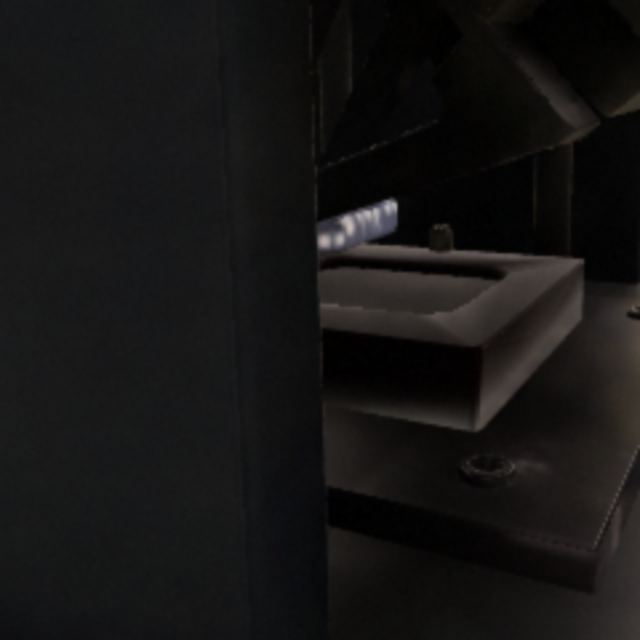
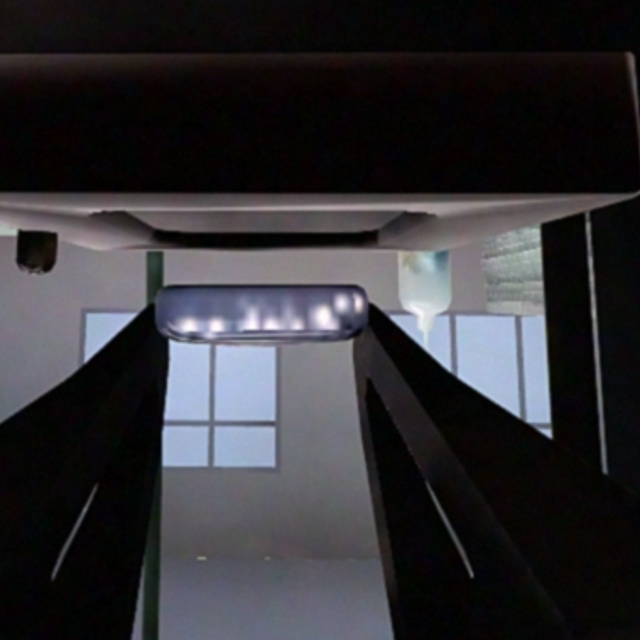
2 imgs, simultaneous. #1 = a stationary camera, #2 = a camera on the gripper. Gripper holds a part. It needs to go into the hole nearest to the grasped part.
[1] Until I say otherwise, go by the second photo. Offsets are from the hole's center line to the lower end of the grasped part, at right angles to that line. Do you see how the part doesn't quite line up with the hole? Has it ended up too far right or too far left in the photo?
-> It's ended up too far left.

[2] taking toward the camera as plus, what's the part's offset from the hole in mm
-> -24 mm

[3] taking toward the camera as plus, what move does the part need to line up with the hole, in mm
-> +24 mm
